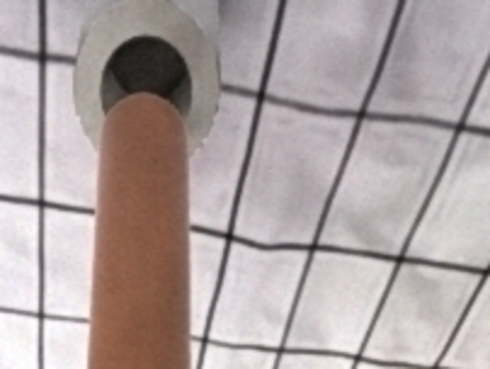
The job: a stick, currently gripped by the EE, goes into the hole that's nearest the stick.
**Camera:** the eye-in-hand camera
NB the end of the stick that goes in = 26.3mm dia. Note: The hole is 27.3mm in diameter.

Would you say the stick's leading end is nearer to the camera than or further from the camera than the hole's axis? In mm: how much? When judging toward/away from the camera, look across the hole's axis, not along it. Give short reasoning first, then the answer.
Leading end at [143, 140], hole at [146, 94]
Gap along the axis ≈ 17.1 mm
Pushed straight in, it lands at [145, 110]
Its miss has a component of 15.9 px further from the camera
Scale that way ≈ 4.05 px/mm
Offset = 15.9 / 4.05 = 3.9 mm
Answer: further, 3.9 mm

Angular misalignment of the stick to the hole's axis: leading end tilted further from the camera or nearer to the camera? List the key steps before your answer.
If it were straight, the stick would be seen about 25° from end-on
It's seen about 32° from end-on
Its rear end leans 32 - 25 = 7° further from the camera, so its leading end points nearer to the camera
Answer: nearer

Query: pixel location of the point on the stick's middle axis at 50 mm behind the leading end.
[139, 269]

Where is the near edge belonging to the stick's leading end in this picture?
[147, 90]

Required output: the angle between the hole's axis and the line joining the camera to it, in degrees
22 degrees
